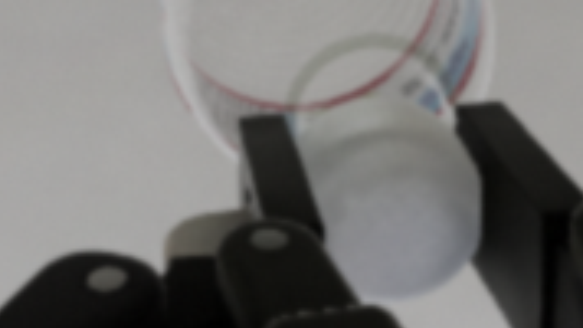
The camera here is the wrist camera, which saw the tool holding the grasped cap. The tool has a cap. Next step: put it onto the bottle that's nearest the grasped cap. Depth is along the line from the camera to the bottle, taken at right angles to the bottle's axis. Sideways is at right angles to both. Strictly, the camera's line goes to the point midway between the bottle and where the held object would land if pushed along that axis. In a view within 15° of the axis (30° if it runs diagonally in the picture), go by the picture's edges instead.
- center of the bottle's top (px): (385, 145)
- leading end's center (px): (373, 185)
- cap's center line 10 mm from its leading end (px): (388, 215)
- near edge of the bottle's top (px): (355, 83)
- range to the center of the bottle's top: 17.1 cm
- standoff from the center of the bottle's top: 2.2 mm
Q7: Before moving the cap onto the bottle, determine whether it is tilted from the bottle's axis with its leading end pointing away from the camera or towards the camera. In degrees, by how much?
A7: 2° away
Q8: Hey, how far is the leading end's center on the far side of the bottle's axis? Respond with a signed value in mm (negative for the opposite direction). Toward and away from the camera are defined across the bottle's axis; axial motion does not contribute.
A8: +4.0
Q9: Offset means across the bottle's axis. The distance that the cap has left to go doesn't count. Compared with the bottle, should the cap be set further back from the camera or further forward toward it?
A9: Further forward
